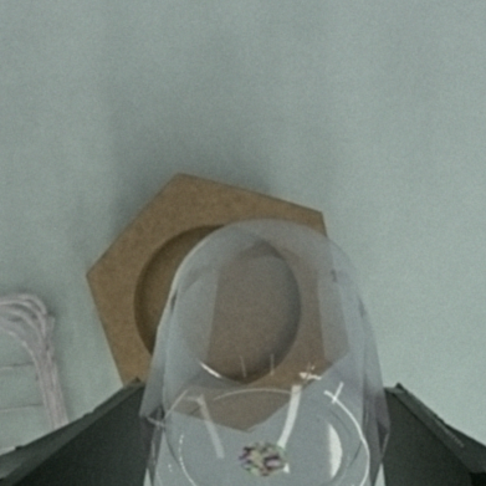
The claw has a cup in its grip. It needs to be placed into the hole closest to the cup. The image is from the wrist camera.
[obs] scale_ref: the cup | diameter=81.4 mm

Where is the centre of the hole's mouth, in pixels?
x=215, y=310

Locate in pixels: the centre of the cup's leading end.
x=267, y=311

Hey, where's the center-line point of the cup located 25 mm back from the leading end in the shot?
x=266, y=340

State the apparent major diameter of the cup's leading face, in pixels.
192

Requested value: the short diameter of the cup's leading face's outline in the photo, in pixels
172

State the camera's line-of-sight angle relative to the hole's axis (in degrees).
15.5

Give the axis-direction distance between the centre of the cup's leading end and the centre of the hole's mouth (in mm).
34.6

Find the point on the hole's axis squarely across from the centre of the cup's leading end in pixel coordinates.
x=203, y=328

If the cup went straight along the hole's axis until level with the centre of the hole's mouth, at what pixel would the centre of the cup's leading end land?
x=269, y=295

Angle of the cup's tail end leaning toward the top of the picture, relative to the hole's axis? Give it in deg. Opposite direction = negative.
-12.7

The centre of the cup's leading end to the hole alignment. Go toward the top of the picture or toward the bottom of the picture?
down

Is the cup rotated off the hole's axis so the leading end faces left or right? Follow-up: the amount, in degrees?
1.4 degrees left

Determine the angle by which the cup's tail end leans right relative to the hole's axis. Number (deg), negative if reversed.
1.4
